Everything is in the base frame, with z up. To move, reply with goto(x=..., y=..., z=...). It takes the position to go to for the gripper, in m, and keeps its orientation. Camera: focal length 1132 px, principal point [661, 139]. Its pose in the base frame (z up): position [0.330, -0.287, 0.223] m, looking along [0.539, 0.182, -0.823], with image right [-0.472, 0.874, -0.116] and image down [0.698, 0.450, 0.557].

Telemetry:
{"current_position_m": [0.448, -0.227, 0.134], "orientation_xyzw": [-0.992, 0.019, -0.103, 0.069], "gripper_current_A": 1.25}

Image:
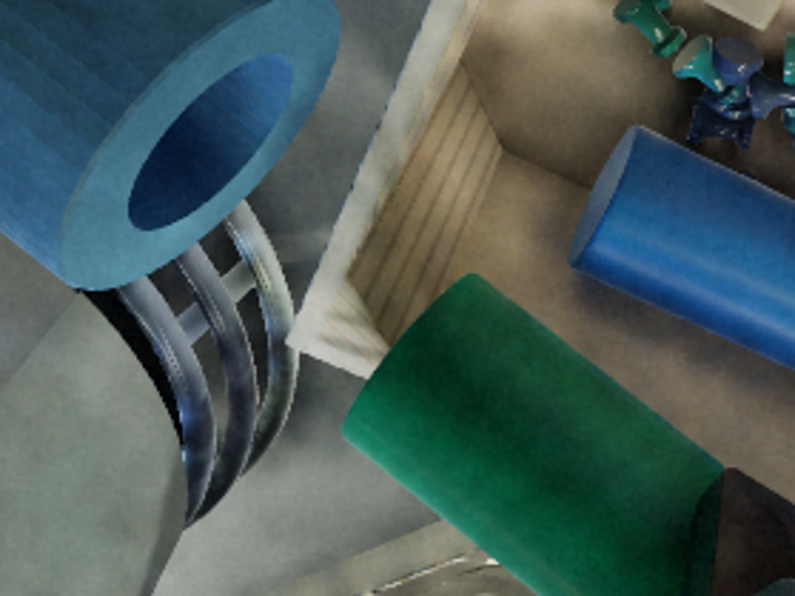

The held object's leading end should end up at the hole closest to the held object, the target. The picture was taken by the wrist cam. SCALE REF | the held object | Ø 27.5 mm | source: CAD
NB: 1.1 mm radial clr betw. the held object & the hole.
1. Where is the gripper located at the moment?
[0.448, -0.227, 0.134]
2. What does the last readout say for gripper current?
1.25 A
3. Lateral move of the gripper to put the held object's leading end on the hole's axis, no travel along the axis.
goto(x=0.441, y=-0.226, z=0.132)
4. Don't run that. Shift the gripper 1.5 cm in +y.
goto(x=0.448, y=-0.212, z=0.134)
